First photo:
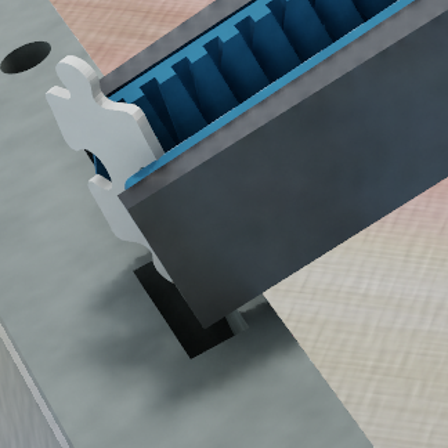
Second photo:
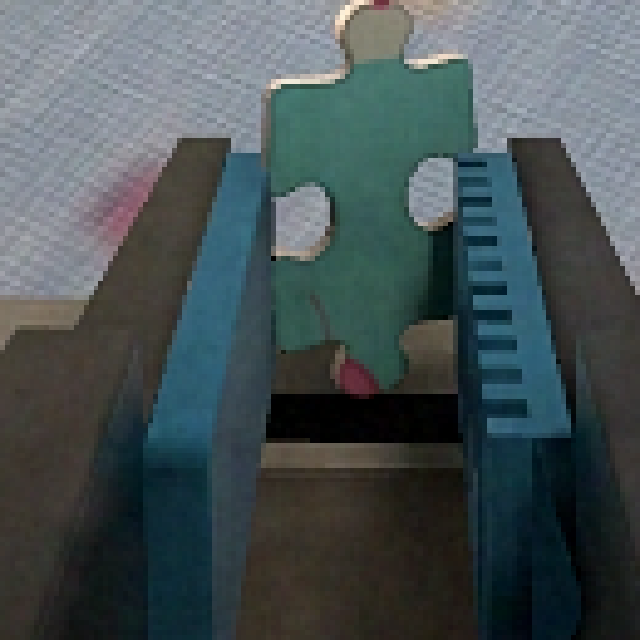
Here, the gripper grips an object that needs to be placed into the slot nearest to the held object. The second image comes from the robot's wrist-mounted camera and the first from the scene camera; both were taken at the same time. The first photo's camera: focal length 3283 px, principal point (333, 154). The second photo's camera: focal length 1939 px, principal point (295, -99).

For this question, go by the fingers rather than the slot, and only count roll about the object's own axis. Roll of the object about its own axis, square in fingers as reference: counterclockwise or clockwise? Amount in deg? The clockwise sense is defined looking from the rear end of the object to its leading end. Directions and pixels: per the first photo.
counterclockwise, 25 degrees
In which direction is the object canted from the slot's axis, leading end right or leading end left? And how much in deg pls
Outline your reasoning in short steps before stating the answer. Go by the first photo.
Leading end at (181, 281)
20 mm back along its center line: (107, 132)
If it were straight, that would be at (109, 131)
The difference has a component of 1.6 px left
At about 9.7 px/mm, that's 1.6 / 9.7 = 0.2 mm
Its rear end leans asin(0.2 / 20) = 1° that way, so its leading end points right
Answer: right, 1 degree
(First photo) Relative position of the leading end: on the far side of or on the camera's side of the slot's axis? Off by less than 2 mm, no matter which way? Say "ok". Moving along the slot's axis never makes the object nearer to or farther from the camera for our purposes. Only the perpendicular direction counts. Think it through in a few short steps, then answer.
The first photo: leading end at (181, 281), slot at (189, 298)
The second photo: leading end at (369, 391), slot at (364, 417)
Let g be the gap along the axis, d the offset away from the first photo's camera, and s the offset to the right in the first photo
s ≈ 0.1 mm
In the first photo it looks 2.0 mm out along the axis: 0.86 g + 0.52 d = 2.0
In the second photo it looks 0.4 mm across the axis (right is positive): 1.0 d - 0.09 s = 0.4
Solving: g = 2.1 mm, d = 0.4 mm
Answer: ok
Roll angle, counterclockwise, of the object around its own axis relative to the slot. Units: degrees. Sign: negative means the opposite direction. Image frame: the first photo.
25
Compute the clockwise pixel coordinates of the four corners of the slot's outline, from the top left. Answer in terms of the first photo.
(132, 271), (188, 241), (249, 327), (190, 359)
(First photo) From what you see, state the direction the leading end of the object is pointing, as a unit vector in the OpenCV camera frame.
[0.36, 0.79, 0.50]
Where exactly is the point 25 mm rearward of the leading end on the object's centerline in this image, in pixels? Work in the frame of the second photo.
(369, 59)
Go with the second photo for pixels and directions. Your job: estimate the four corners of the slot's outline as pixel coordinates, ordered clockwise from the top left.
(218, 391), (513, 394), (519, 445), (209, 441)
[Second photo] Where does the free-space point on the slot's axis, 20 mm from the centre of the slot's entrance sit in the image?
(362, 157)
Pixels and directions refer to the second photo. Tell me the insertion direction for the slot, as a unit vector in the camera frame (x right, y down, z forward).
[0.02, 0.97, 0.26]
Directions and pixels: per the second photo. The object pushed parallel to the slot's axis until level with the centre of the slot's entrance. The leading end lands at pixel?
(369, 418)
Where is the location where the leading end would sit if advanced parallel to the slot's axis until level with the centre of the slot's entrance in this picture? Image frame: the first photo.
(189, 296)
